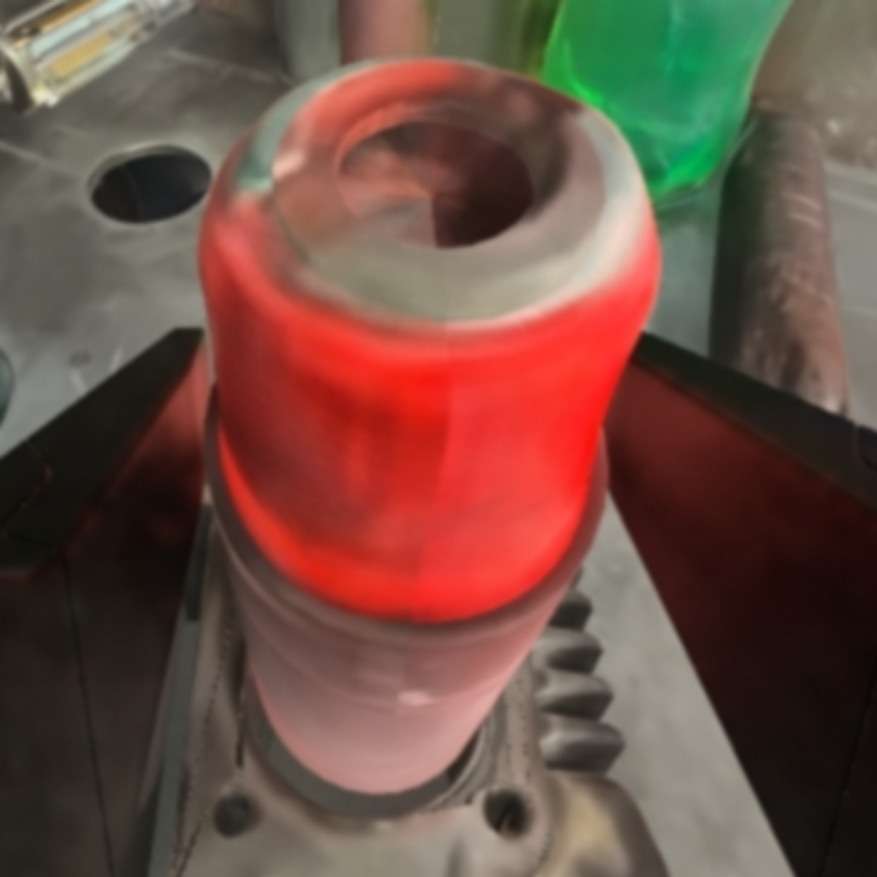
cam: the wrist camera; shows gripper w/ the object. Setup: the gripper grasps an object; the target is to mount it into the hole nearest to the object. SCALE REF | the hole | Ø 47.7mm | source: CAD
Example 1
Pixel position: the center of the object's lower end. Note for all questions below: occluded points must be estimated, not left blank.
[368, 654]
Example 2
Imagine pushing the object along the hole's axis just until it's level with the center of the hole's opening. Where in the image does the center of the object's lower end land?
[367, 666]
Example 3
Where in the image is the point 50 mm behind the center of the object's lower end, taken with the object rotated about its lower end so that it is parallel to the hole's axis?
[376, 534]
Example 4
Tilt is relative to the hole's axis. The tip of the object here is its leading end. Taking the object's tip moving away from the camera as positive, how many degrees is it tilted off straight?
6°
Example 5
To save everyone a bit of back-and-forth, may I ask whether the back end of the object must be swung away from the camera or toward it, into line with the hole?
Away
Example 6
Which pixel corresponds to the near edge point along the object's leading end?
[360, 792]
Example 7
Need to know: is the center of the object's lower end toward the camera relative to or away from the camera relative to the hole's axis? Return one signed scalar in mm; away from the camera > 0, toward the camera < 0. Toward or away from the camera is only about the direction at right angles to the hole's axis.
2.1
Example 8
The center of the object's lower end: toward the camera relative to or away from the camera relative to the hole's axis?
Away
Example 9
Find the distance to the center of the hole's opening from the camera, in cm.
19.9 cm
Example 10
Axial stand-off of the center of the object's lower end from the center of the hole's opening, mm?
6.2 mm
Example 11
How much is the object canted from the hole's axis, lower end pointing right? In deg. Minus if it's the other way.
-1
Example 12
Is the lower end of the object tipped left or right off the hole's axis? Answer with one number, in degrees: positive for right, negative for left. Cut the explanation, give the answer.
-1
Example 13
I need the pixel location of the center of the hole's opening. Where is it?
[362, 676]
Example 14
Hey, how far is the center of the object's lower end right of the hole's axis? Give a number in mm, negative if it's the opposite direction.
0.9
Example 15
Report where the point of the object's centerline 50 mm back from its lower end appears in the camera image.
[380, 566]
